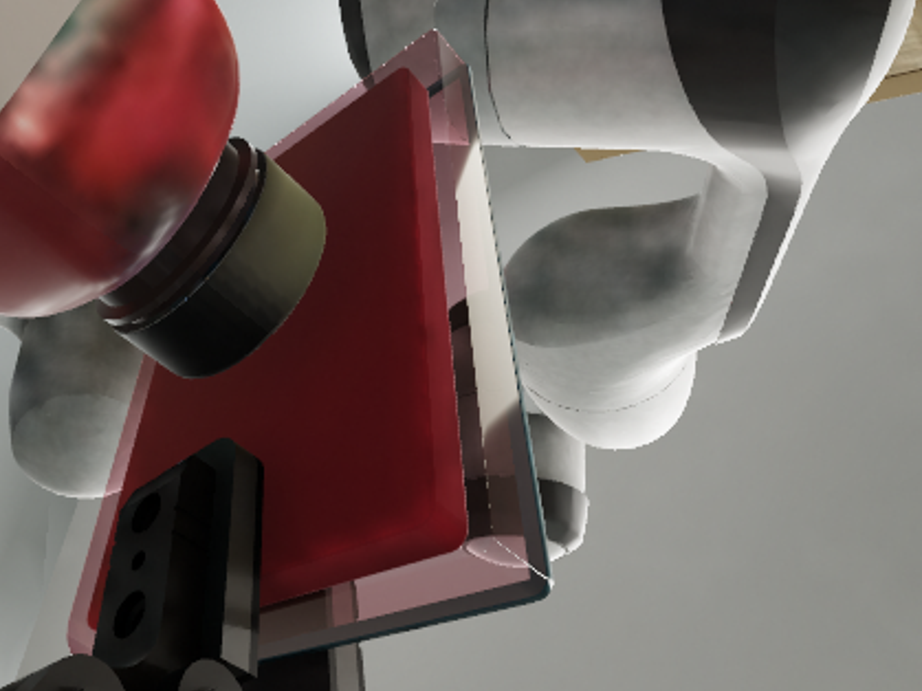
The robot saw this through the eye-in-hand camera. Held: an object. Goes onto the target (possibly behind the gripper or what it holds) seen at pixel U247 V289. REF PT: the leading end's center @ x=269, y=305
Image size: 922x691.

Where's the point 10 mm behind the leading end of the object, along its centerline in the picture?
x=302, y=333
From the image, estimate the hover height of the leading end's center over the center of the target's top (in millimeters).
7.0 mm
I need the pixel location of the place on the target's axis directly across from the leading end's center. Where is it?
x=271, y=309
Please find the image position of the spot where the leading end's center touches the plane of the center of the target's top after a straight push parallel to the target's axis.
x=245, y=285
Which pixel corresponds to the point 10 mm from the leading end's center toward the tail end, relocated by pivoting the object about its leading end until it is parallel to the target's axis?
x=302, y=333
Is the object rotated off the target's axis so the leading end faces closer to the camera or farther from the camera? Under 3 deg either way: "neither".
neither
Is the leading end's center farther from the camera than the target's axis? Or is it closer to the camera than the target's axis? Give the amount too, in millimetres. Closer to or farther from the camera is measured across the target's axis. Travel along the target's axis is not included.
Farther, 1.7 mm
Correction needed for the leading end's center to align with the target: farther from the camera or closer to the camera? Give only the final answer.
Closer
